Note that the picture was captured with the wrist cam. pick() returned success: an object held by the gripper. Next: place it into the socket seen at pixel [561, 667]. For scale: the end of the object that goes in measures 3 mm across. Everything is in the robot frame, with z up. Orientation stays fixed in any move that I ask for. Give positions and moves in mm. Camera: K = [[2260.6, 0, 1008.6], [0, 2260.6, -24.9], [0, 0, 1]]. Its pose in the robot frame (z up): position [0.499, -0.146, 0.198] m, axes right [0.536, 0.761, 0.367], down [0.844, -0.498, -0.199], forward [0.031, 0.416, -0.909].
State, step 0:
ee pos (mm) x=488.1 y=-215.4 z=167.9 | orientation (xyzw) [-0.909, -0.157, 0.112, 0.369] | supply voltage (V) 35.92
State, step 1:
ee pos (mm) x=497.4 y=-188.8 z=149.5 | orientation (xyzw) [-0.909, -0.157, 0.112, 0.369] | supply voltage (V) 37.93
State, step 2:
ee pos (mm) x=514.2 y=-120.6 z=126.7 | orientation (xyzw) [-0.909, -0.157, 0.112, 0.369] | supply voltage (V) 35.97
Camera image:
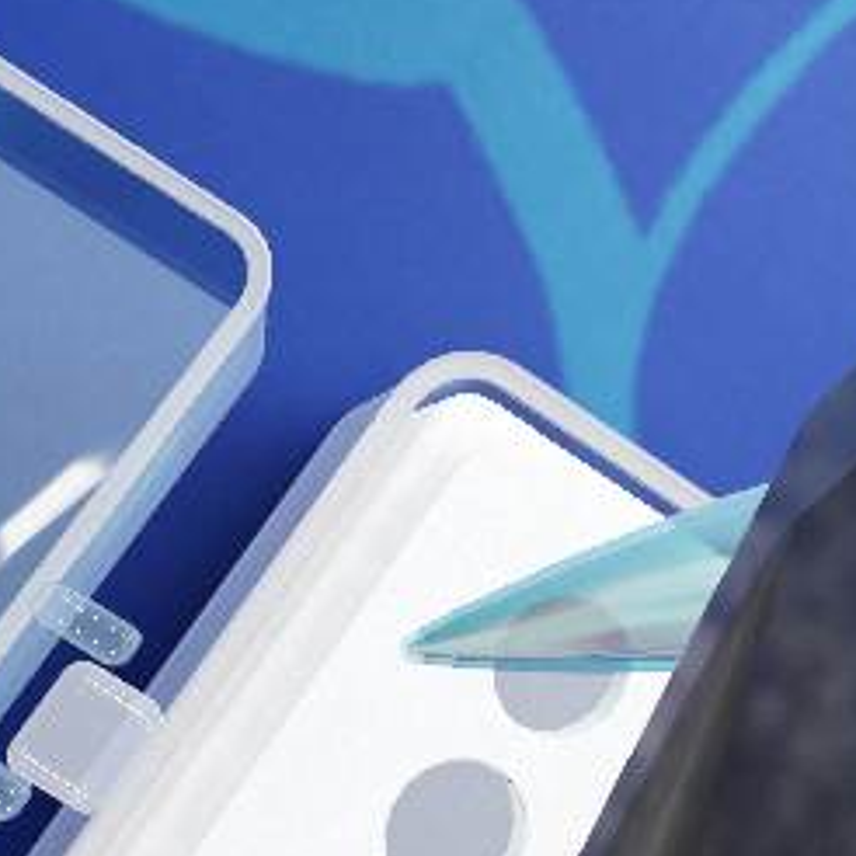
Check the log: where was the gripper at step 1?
x=497.4 y=-188.8 z=149.5
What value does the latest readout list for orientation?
[-0.909, -0.157, 0.112, 0.369]
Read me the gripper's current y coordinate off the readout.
-120.6
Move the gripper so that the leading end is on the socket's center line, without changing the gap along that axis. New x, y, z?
x=521.1 y=-114.0 z=126.7
